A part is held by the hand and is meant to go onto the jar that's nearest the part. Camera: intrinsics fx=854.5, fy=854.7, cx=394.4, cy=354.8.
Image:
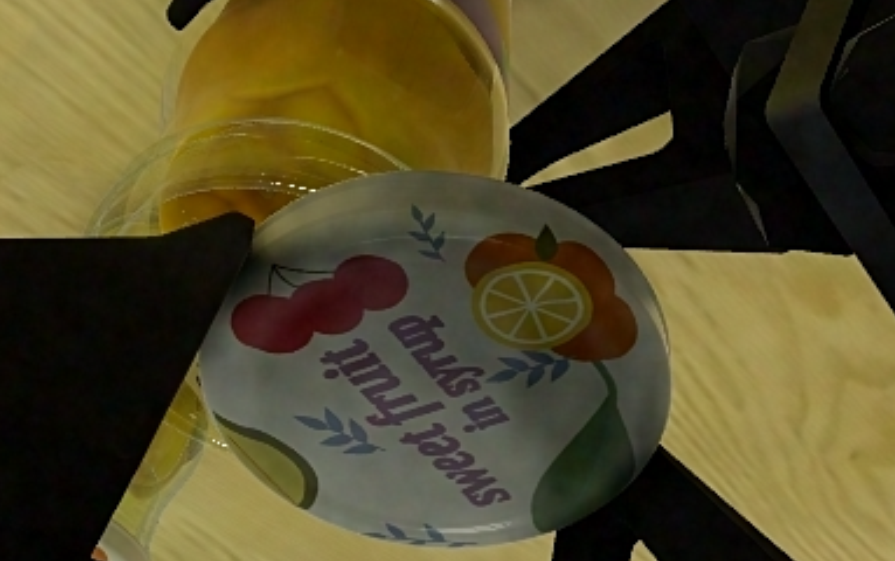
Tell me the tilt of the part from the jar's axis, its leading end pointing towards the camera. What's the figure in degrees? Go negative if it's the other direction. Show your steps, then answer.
If it were straight, the part would be seen about 44° from end-on
It's seen about 43° from end-on
Its tail end leans 44 - 43 = 1° towards the camera, so its leading end points away from the camera
Answer: -1

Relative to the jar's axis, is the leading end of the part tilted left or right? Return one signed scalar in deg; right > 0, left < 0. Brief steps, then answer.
Leading end at [433, 367]
10 mm back along its center line: [426, 423]
If it were straight, that would be at [427, 424]
The difference has a component of 1.2 px left
At about 8.1 px/mm, that's 1.2 / 8.1 = 0.1 mm
Its tail end leans asin(0.1 / 10) = 1° that way, so its leading end points right
Answer: 1
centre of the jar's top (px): [273, 345]
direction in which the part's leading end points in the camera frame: [0.11, -0.67, 0.73]
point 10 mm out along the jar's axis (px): [256, 399]
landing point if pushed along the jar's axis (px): [433, 359]
